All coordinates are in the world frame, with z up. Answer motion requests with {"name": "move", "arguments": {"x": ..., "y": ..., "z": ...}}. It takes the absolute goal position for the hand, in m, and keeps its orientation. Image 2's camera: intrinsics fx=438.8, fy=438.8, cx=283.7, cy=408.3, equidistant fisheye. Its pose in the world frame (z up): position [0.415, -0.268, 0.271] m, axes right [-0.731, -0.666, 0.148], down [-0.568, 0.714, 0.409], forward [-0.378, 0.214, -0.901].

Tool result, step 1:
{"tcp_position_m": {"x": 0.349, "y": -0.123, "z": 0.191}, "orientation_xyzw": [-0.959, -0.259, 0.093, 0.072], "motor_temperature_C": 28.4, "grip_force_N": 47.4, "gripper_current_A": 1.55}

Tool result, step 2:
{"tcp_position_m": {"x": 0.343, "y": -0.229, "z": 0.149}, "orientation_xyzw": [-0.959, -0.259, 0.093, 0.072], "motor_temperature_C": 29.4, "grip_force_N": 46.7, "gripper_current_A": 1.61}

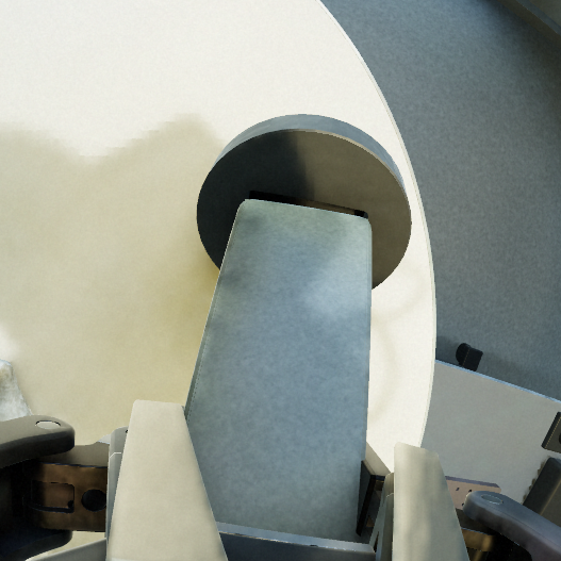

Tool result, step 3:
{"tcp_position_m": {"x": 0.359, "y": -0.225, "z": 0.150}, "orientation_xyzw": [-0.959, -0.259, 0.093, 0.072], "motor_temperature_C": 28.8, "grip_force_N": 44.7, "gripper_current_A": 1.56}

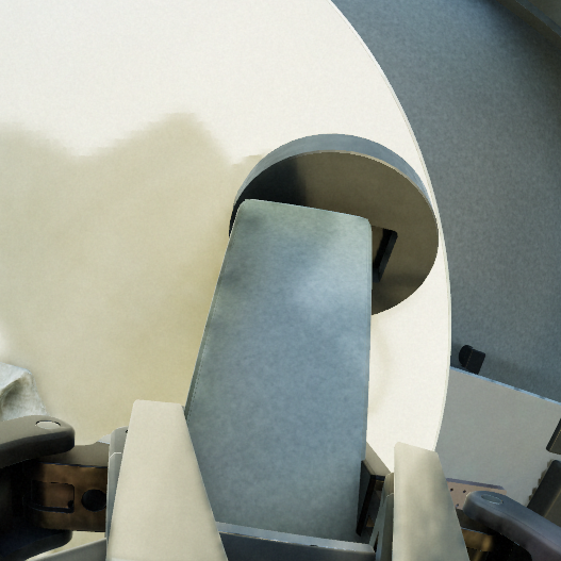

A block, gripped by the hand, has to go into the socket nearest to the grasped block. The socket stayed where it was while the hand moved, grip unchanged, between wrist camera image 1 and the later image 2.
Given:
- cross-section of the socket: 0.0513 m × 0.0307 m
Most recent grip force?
44.7 N
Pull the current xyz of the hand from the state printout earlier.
{"x": 0.359, "y": -0.225, "z": 0.150}
